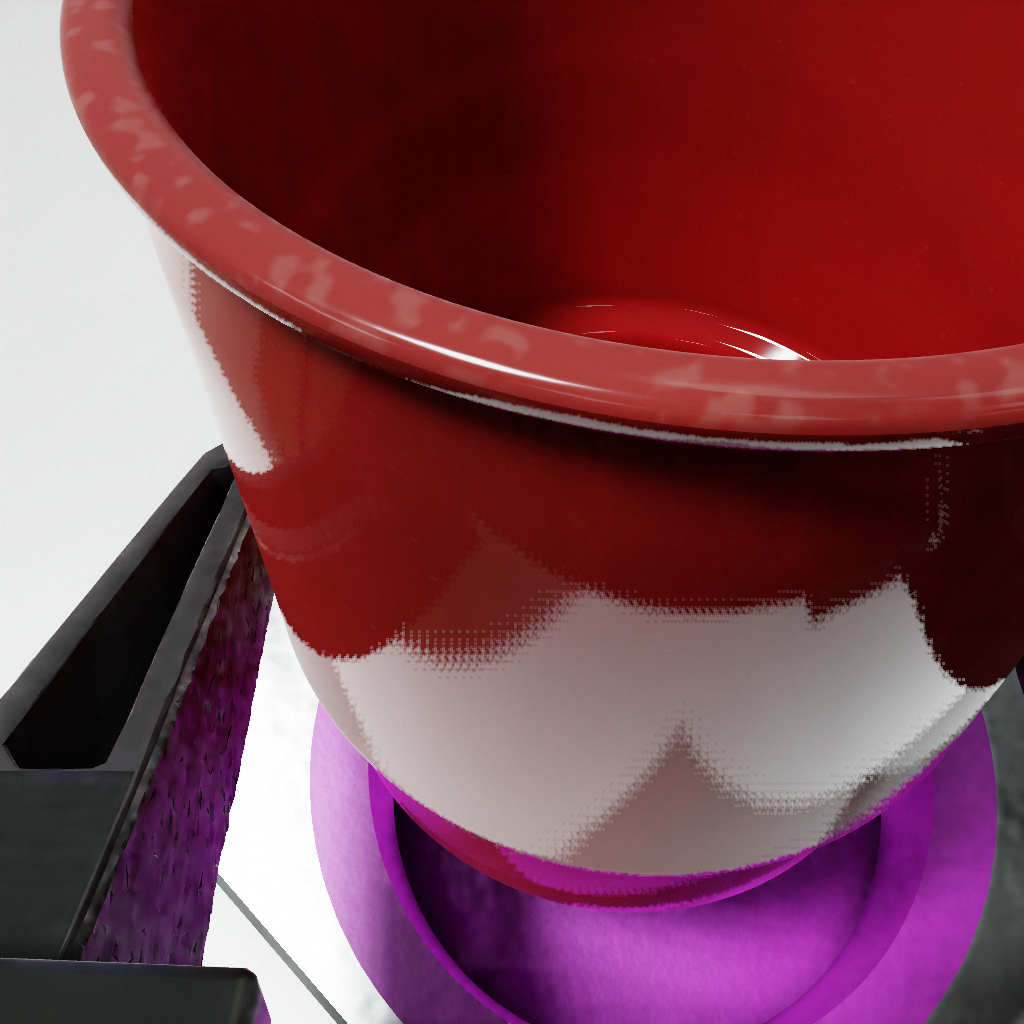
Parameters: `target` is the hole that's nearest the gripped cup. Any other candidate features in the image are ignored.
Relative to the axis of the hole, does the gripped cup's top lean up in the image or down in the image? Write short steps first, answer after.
Lower end at (614, 643)
50 mm back along its center line: (657, 366)
If it were straight, that would be at (645, 477)
The difference has a component of 118.7 px up in the image
At about 9.99 px/mm, that's 118.7 / 9.99 = 11.9 mm
Its top leans asin(11.9 / 50) = 14° that way, so its lower end points down in the image
Final answer: up
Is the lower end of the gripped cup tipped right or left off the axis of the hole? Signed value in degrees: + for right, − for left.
-2
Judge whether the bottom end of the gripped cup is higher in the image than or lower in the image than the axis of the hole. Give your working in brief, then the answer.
Lower end at (614, 643), hole at (647, 752)
Gap along the axis ≈ 14.9 mm
Pushed straight in, it lands at (608, 673)
Its miss has a component of 79.5 px up in the image
Scale that way ≈ 7.11 px/mm
Offset = 79.5 / 7.11 = 11.2 mm
Final answer: higher
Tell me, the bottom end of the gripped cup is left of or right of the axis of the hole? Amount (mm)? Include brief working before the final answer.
Lower end at (614, 643), hole at (647, 752)
Gap along the axis ≈ 14.9 mm
Pushed straight in, it lands at (608, 673)
Its miss has a component of 34.9 px left
Scale that way ≈ 7.18 px/mm
Offset = 34.9 / 7.18 = 4.9 mm
Final answer: left, 4.9 mm
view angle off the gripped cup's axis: 31°
